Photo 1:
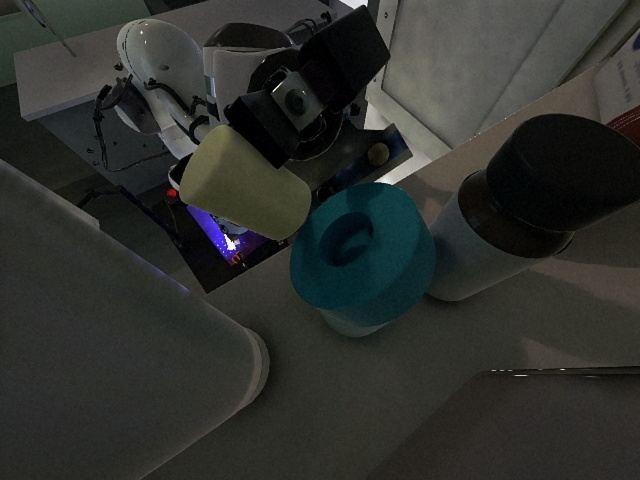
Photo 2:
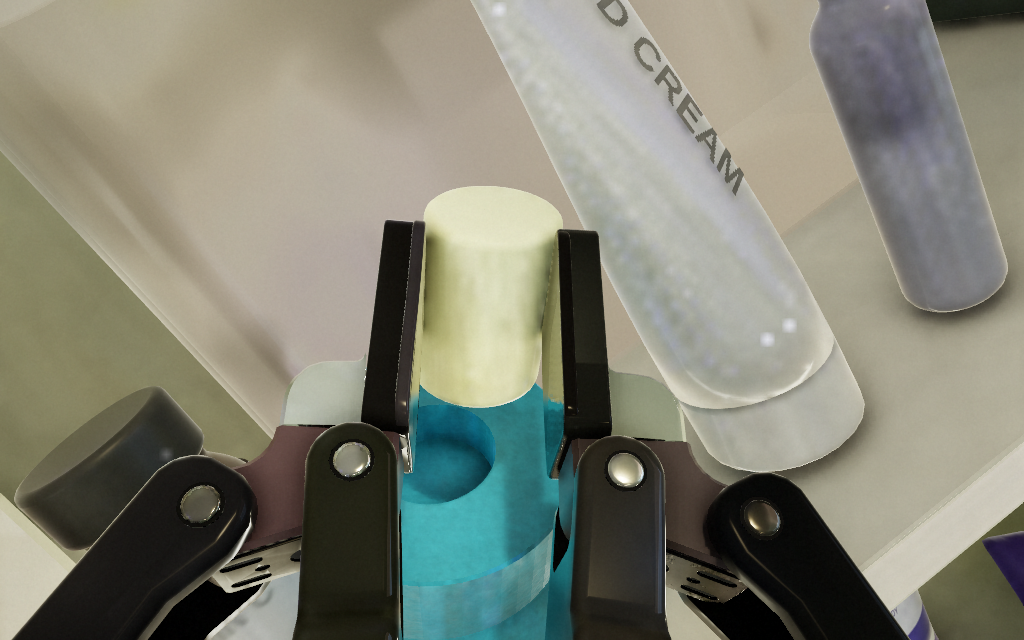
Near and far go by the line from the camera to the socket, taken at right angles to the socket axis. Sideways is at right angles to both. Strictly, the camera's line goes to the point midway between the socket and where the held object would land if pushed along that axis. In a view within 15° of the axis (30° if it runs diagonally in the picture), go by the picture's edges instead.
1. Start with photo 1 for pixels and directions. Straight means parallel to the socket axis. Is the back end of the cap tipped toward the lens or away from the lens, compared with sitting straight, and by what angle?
Toward the lens, 8°

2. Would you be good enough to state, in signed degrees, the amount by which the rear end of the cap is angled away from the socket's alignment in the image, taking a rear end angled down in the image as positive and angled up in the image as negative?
+8°

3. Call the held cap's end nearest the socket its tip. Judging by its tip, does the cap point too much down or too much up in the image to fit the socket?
up

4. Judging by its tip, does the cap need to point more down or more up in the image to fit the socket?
down

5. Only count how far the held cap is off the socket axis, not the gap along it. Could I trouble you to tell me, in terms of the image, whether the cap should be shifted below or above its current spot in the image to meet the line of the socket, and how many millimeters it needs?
Above, 8.0 mm

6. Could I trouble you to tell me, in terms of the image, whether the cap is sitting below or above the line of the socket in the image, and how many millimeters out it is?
Below, 8.0 mm

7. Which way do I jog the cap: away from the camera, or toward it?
toward
